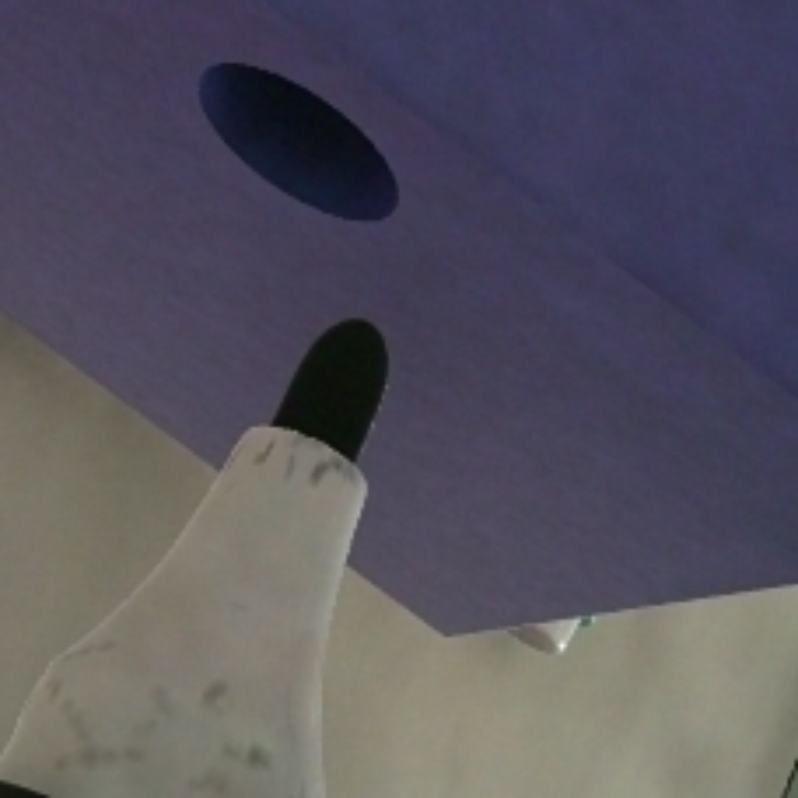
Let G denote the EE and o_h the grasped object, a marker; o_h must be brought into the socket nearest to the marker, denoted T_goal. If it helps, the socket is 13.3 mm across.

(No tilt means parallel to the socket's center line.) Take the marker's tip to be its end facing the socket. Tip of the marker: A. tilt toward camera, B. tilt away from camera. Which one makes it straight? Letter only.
A
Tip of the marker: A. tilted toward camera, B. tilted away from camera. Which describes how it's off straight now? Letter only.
B
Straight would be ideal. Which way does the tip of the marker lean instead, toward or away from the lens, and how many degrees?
Away from the lens, 4°
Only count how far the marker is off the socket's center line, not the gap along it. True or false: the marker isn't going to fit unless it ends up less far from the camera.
False
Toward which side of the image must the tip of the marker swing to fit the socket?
Right
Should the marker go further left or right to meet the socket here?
left
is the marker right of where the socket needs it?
yes
